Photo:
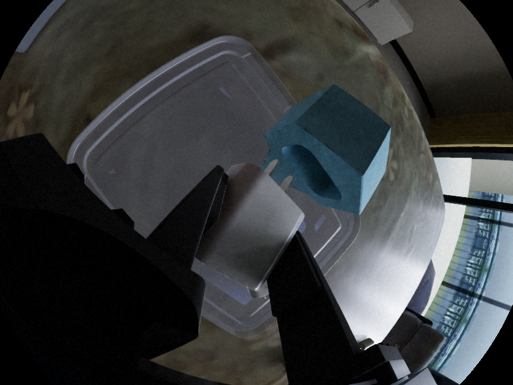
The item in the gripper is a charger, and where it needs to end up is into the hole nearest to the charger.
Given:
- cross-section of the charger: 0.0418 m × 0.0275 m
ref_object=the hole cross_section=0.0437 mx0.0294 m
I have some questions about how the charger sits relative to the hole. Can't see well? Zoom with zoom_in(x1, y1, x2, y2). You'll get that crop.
zoom_in(130, 50, 450, 370)
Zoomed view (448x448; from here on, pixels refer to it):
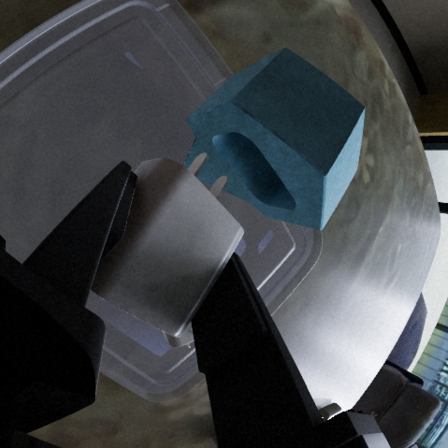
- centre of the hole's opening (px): [254, 173]
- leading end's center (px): [215, 165]
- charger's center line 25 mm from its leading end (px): [179, 220]
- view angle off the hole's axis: 65 degrees
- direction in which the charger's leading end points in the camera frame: [0.54, -0.79, 0.30]
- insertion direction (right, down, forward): [0.66, -0.73, 0.17]
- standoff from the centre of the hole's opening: 12.8 mm
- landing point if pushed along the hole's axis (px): [235, 142]
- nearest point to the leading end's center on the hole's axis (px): [236, 195]
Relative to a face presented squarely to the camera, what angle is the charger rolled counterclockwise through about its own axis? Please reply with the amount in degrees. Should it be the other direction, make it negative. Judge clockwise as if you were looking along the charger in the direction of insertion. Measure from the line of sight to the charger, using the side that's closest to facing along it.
-31
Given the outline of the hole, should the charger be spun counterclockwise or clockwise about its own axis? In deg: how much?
7 degrees counterclockwise
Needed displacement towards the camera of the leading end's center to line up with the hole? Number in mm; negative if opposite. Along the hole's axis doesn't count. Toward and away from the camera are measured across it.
-10.4
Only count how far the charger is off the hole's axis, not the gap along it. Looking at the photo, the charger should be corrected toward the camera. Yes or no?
No
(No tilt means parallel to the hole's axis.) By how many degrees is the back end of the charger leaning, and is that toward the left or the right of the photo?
8°, toward the right.
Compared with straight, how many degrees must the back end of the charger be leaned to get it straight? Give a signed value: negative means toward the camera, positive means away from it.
+7°
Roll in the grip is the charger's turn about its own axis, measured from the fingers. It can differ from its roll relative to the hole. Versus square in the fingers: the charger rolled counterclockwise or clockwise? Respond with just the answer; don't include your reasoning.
clockwise
